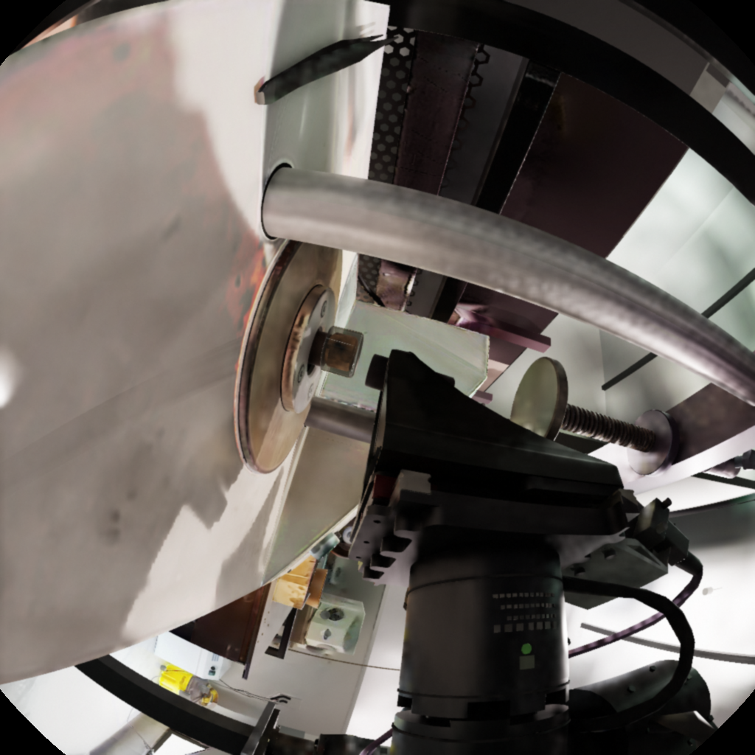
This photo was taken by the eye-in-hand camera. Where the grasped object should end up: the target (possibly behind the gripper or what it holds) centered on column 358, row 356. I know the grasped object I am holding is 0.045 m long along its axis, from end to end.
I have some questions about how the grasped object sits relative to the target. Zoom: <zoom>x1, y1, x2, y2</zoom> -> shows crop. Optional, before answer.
<zoom>300, 320, 420, 440</zoom>
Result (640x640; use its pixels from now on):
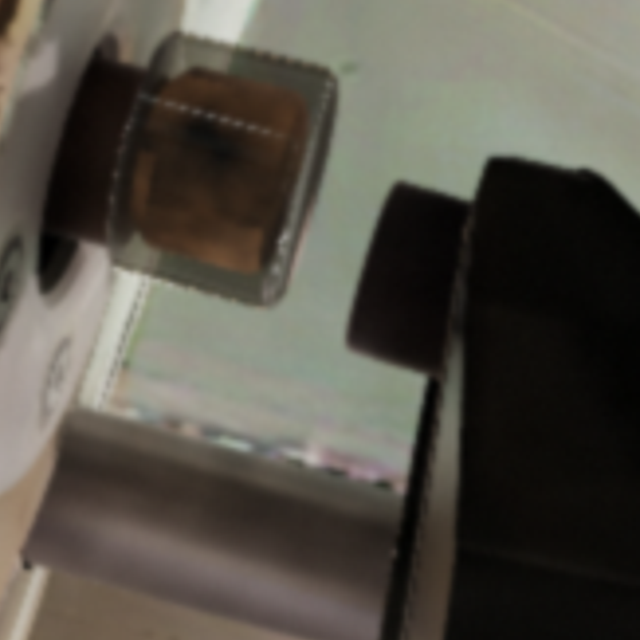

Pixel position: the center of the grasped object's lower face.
(368, 265)

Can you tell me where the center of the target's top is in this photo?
(309, 192)

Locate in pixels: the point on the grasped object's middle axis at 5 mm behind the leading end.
(416, 279)

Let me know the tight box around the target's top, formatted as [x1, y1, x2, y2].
[276, 73, 342, 311]

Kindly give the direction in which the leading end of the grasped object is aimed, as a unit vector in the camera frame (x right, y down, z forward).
[-0.96, -0.29, 0.04]

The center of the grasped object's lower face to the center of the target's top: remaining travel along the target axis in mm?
7.3 mm

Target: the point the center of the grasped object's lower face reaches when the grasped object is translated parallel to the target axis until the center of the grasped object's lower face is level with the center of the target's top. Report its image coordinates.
(298, 246)

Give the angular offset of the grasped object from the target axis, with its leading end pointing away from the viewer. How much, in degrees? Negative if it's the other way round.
1

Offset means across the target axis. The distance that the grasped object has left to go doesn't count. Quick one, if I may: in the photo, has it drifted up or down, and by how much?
Down, 5.5 mm

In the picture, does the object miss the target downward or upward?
It misses downward in the picture.

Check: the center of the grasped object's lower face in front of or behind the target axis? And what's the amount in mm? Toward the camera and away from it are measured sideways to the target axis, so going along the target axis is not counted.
Unclear from this view: somewhere between 0.0 mm and 18.0 mm behind. I'd look again from closer, or from another side.

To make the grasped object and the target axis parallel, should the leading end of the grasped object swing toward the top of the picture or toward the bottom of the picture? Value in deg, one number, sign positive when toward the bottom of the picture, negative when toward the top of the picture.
2

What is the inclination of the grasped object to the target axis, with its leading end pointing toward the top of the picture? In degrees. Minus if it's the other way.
2
